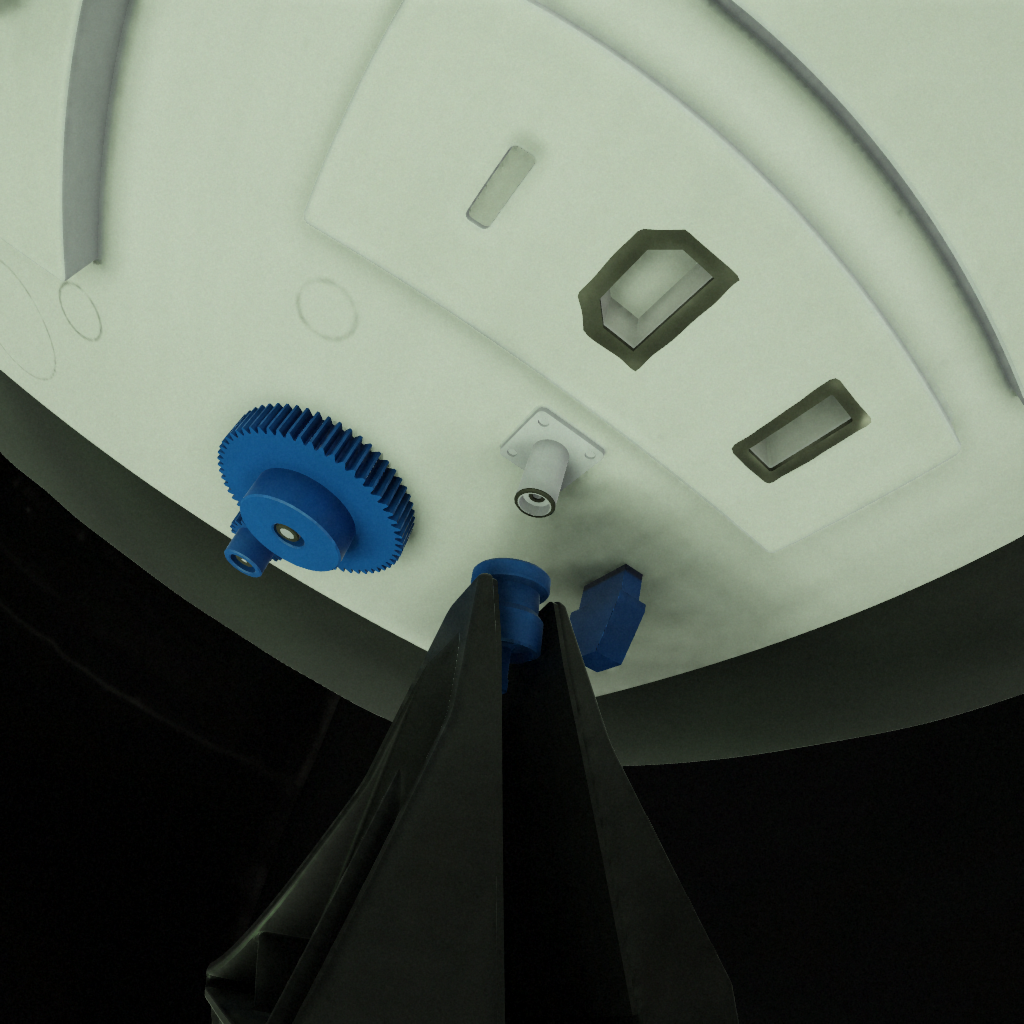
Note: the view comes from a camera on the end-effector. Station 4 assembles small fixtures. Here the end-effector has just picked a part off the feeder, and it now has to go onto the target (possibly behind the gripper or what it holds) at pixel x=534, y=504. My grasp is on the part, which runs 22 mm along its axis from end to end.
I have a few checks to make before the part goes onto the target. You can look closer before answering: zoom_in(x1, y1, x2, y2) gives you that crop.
zoom_in(370, 480, 600, 710)
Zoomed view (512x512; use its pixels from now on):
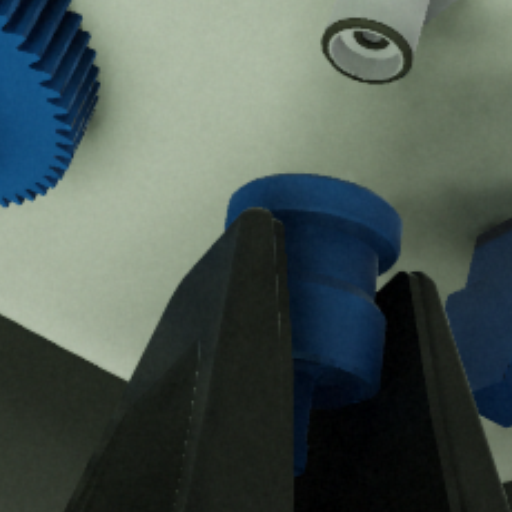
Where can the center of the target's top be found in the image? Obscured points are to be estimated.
x=365, y=55
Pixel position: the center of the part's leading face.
x=316, y=212
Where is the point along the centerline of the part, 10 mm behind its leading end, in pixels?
x=300, y=323
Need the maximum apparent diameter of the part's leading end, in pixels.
175
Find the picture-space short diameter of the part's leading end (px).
77
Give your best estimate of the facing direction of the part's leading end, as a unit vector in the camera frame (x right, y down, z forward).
[0.13, -0.83, 0.55]
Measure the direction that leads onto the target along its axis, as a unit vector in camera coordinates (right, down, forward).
[0.26, -0.74, 0.61]
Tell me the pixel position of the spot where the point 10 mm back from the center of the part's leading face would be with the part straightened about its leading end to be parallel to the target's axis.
x=283, y=314
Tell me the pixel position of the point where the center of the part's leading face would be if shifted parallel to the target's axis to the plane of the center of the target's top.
x=358, y=80
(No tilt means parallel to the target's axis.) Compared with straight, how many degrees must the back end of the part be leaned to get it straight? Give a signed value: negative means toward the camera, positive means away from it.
-5°
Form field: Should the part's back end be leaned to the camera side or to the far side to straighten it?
The back end should be leaned 5° to the camera side.
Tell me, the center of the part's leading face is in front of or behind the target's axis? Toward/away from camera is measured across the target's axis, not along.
Behind
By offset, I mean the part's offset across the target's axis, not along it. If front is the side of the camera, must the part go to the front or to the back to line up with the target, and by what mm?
To the front, 4 mm.
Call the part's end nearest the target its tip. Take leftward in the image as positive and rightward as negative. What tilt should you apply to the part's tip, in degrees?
-9°
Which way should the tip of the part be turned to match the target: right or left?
Right
